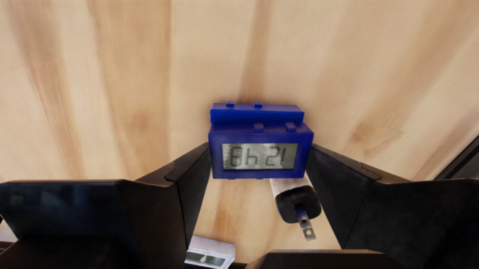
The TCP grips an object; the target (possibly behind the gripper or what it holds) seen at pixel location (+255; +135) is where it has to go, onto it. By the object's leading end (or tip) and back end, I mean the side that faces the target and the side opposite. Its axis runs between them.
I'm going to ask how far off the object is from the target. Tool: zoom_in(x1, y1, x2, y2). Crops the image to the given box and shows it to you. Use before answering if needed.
zoom_in(140, 30, 350, 240)
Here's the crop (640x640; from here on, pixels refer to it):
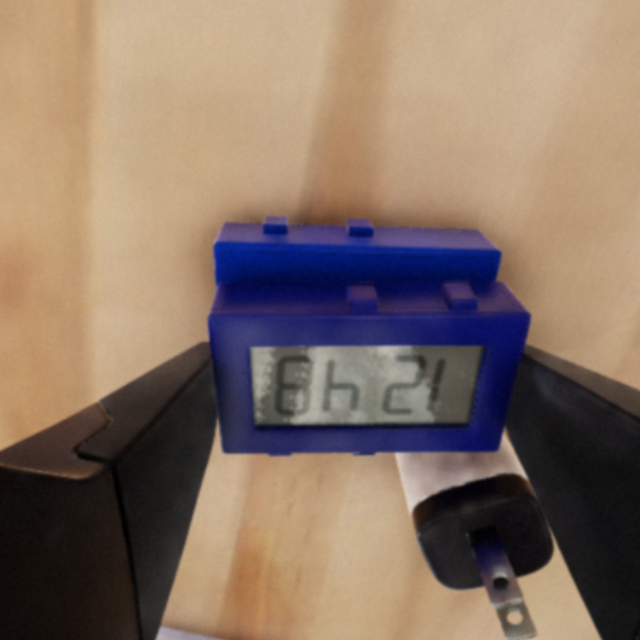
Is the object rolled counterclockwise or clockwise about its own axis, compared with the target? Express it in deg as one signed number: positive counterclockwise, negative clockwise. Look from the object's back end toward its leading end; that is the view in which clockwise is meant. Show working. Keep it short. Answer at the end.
Across its leading end, its midline runs from [224, 350] to [490, 348]
Matched to the target, that would run from [223, 346] to [489, 352]
So it's rolled about 2° counterclockwise
So: 2
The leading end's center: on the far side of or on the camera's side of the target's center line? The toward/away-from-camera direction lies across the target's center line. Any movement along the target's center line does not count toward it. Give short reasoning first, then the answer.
Leading end at [357, 349], target at [352, 321]
Gap along the axis ≈ 0.9 mm
Pushed straight on, it lands at [356, 347]
Its miss has a component of 26.5 px away from the camera
Scale that way ≈ 3.96 px/mm
Offset = 26.5 / 3.96 = 6.7 mm
So: Far side
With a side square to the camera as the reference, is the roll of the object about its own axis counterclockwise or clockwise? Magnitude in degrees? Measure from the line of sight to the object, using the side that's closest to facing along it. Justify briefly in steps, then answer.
Across its leading end, its midline runs from [224, 350] to [490, 348]
Square to the camera, that would run from [228, 372] to [492, 324]
So it's rolled about 12° clockwise
So: Clockwise, 12°
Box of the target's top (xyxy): [210, 241, 506, 388]
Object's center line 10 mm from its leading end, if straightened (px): [362, 375]
